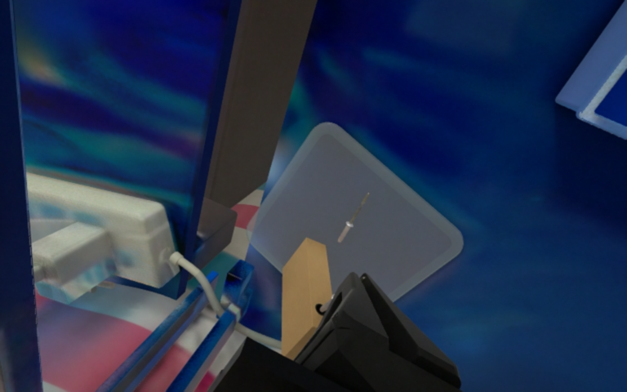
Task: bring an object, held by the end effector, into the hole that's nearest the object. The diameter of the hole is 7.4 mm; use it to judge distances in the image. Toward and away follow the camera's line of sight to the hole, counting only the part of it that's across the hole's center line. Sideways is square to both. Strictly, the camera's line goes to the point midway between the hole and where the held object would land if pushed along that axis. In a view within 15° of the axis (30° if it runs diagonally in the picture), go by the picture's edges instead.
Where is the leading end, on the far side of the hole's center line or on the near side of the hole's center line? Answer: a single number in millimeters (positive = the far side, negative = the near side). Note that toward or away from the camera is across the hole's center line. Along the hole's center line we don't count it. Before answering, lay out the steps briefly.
Leading end at (321, 310), hole at (321, 309)
Gap along the axis ≈ 2.3 mm
Pushed straight in, it lands at (319, 312)
Its miss has a component of 3.3 px to the near side
Scale that way ≈ 1.07 px/mm
Offset = 3.3 / 1.07 = 3.1 mm
Answer: -3.1

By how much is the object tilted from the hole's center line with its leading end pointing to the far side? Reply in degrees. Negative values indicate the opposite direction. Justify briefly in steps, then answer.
If it were straight, the object would be seen about 50° from end-on
It's seen about 38° from end-on
Its rear end leans 50 - 38 = 12° to the near side, so its leading end points to the far side
Answer: +12

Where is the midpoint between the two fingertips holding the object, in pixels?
(353, 280)

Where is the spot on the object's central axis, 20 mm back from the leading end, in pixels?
(338, 297)

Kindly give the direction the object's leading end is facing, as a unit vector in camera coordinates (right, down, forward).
[-0.49, 0.59, 0.65]
